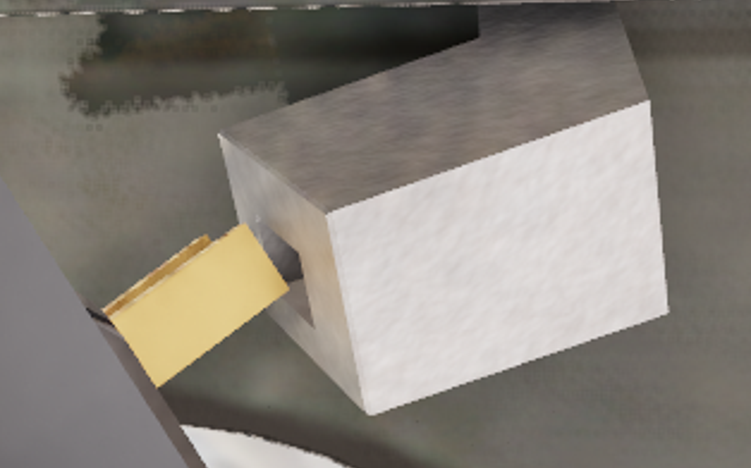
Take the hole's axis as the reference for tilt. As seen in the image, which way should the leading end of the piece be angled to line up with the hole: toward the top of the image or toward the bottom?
bottom

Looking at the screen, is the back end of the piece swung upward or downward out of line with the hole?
downward

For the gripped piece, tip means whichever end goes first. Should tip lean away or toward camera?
toward

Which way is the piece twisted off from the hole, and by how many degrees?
Counterclockwise, 20°

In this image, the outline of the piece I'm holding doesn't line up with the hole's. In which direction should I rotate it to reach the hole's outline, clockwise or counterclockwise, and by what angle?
Clockwise, 20°.

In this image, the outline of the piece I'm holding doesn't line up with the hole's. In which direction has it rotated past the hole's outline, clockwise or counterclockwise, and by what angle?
Counterclockwise, 20°.

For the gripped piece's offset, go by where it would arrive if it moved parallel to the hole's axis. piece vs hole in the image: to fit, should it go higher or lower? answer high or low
low
